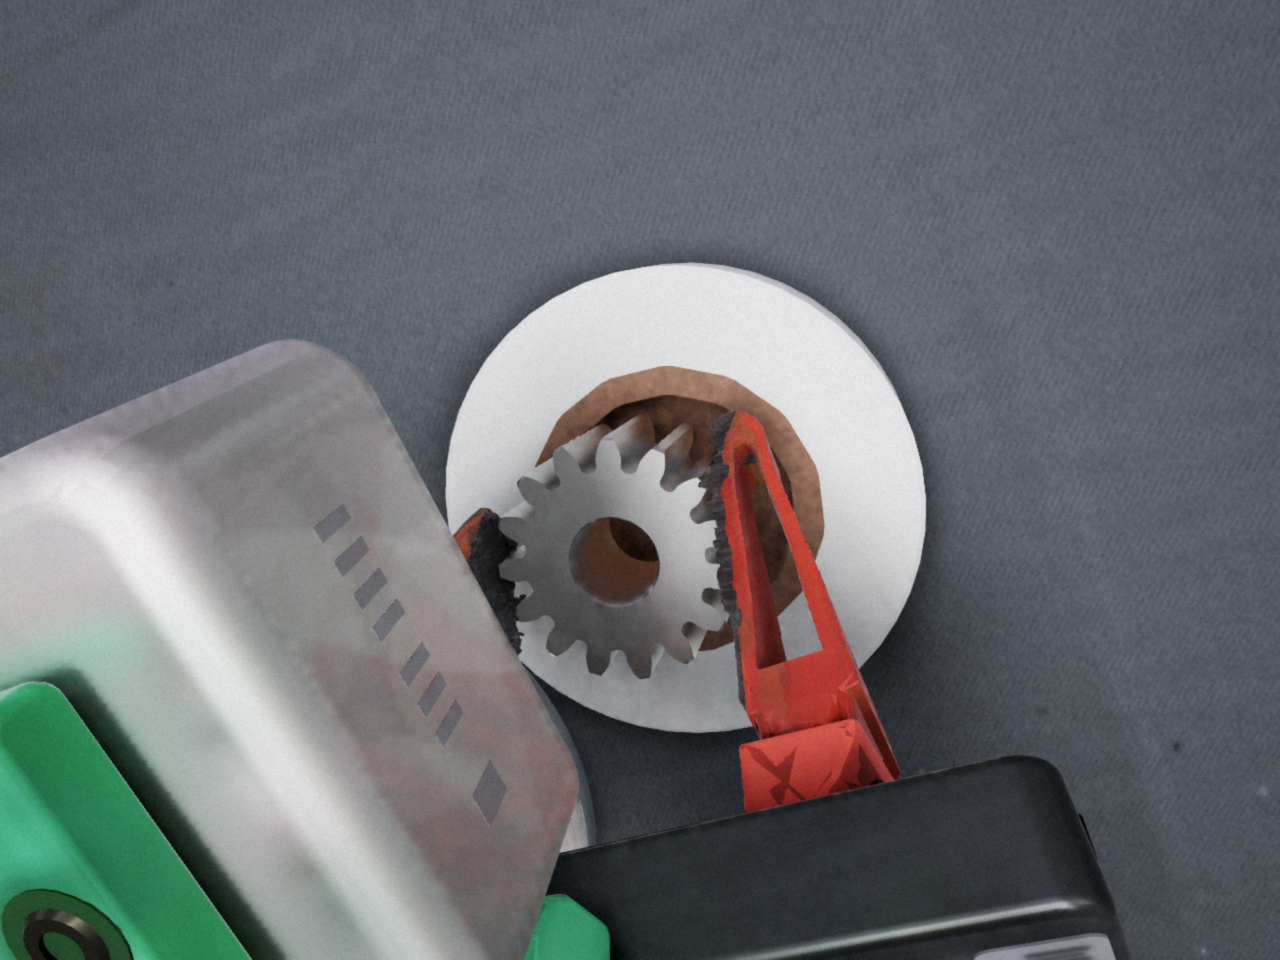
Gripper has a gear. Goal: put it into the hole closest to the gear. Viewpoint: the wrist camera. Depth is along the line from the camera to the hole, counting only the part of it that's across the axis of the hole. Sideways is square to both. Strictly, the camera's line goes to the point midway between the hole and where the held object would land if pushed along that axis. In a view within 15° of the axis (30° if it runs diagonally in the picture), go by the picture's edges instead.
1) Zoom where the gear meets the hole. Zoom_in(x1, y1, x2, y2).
zoom_in(370, 240, 910, 780)
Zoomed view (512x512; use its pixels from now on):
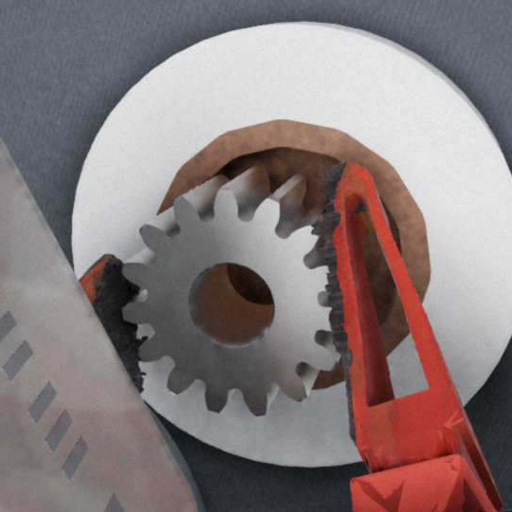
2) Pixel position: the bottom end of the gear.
(263, 268)
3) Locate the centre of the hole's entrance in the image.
(287, 260)
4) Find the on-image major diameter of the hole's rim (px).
229 px
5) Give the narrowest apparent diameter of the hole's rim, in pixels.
214 px
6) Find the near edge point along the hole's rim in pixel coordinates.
(346, 164)
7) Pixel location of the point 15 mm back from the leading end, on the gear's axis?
(245, 289)
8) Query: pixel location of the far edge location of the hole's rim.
(232, 349)
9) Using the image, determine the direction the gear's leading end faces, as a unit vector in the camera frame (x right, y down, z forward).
[0.23, -0.22, 0.95]
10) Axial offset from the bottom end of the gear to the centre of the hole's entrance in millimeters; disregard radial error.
7 mm
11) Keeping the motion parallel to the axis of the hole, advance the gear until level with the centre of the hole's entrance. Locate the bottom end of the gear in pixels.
(269, 259)
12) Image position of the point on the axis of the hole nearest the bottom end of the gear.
(281, 269)
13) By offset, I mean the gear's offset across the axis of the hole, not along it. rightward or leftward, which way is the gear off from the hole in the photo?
leftward
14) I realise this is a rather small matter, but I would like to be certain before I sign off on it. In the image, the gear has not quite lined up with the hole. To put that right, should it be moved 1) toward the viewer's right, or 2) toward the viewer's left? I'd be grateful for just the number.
1
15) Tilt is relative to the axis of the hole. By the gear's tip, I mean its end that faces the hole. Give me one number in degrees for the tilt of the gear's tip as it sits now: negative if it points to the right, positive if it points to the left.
-3°
